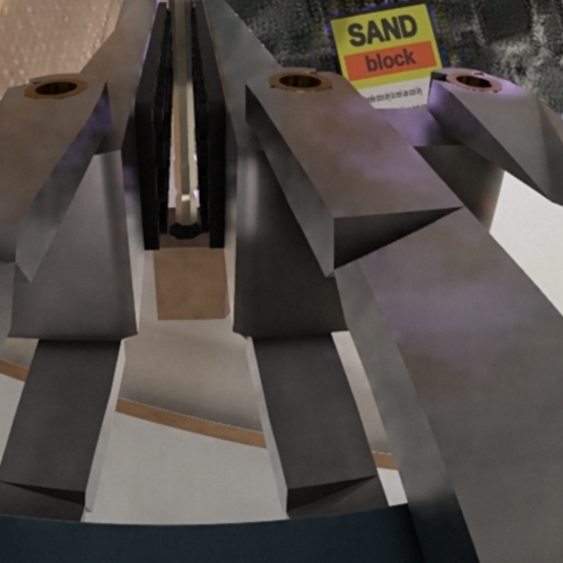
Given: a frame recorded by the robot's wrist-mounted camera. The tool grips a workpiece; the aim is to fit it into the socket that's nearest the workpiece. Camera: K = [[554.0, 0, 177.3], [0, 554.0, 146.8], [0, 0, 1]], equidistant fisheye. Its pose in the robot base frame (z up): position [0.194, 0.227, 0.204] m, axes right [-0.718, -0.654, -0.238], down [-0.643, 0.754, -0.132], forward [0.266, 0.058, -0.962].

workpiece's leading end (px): [186, 218]
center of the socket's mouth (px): [185, 229]
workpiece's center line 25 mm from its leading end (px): [184, 143]
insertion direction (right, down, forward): [0.03, 0.90, 0.44]
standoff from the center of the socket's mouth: 2.1 mm
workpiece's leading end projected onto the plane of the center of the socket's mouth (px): [186, 224]
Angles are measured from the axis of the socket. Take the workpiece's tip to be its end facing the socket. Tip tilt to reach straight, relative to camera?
5° toward the camera.
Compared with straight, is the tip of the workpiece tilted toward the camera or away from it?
The tip is tilted 5° away from the camera.
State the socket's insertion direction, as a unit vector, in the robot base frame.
[-0.48, 0.68, -0.55]
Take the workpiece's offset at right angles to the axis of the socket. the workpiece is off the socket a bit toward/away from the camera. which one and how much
away, 2.6 mm
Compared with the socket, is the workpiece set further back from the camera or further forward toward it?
Further back
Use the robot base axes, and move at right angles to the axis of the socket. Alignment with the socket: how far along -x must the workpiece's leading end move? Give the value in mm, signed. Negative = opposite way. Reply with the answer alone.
1.1
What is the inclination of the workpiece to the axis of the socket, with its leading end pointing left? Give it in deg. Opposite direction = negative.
0
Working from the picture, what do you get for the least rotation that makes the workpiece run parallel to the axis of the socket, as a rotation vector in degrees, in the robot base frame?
[3, 3, 1]
